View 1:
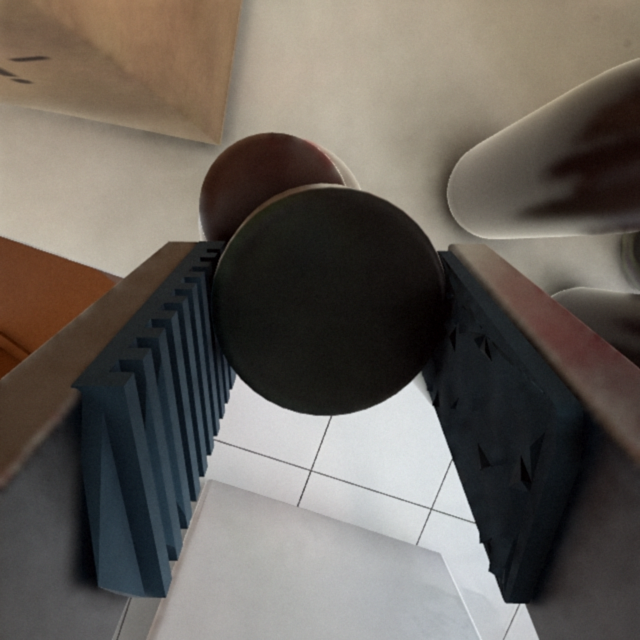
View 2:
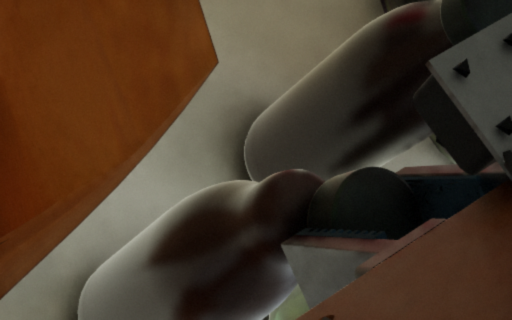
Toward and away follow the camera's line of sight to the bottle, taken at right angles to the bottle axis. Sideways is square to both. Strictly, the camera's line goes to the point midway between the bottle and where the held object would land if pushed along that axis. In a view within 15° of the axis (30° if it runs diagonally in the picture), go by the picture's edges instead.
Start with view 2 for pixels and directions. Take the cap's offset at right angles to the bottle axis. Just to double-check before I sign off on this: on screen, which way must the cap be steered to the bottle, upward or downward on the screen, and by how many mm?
Upward, 12.0 mm
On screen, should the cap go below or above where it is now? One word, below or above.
above
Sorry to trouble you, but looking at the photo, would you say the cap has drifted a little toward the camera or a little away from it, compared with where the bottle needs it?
away
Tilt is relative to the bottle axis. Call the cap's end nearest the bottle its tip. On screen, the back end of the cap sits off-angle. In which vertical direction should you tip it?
Up
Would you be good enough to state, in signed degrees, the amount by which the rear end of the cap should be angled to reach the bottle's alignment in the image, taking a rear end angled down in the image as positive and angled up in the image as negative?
-9°
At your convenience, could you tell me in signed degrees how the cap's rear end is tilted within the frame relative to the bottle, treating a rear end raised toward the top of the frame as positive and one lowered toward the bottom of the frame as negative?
-9°
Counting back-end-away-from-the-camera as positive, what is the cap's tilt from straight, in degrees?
3 degrees
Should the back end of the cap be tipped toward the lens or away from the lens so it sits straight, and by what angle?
Toward the lens, 3°
